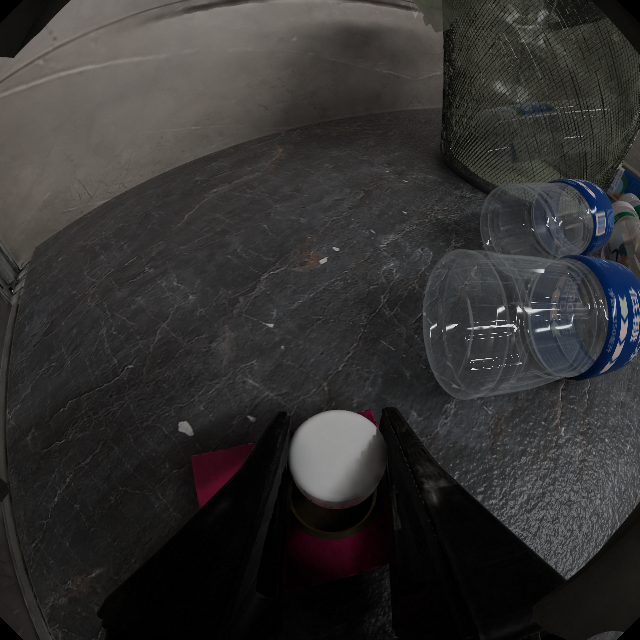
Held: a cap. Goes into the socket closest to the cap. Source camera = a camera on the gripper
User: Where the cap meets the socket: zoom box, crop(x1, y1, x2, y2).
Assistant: crop(230, 360, 450, 580)
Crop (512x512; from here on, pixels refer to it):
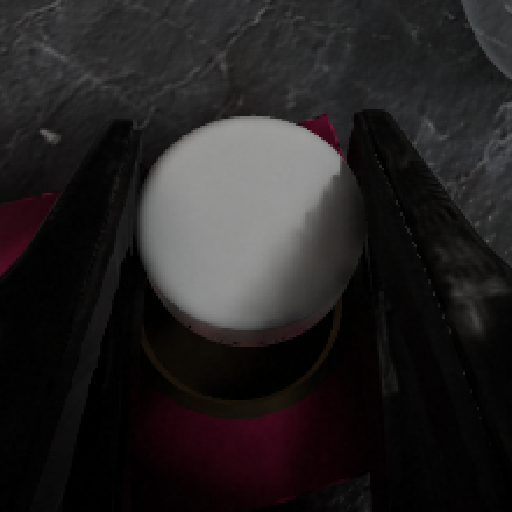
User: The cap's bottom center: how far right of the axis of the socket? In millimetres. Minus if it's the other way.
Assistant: +1.9
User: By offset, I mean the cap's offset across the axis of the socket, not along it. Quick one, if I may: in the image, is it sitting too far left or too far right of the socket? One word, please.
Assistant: right
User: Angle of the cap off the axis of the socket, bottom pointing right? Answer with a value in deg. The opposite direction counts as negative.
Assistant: -0.2
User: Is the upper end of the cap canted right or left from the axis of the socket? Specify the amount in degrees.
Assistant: right, 0.2°
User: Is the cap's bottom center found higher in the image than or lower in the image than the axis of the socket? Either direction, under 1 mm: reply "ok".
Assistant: higher
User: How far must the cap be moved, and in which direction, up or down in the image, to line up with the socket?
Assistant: 8.0 mm down
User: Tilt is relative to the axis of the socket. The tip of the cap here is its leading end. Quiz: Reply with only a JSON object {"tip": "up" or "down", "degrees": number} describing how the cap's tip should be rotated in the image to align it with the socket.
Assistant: {"tip": "up", "degrees": 5.7}
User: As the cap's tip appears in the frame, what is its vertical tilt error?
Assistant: Tip tilted down
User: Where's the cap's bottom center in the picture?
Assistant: [249, 247]
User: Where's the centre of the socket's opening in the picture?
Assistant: [237, 304]
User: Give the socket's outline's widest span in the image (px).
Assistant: 209 px
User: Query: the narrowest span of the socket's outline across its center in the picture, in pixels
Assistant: 196 px
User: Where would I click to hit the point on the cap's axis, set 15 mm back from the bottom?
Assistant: [250, 218]
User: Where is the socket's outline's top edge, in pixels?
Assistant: [236, 207]
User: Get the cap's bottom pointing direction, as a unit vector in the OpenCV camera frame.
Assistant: [0.04, 0.67, 0.74]
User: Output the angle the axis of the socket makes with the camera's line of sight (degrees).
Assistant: 4.1°
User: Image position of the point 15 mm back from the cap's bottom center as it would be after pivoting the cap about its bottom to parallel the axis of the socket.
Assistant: [250, 229]
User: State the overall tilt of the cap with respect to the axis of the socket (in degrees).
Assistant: 5.7°
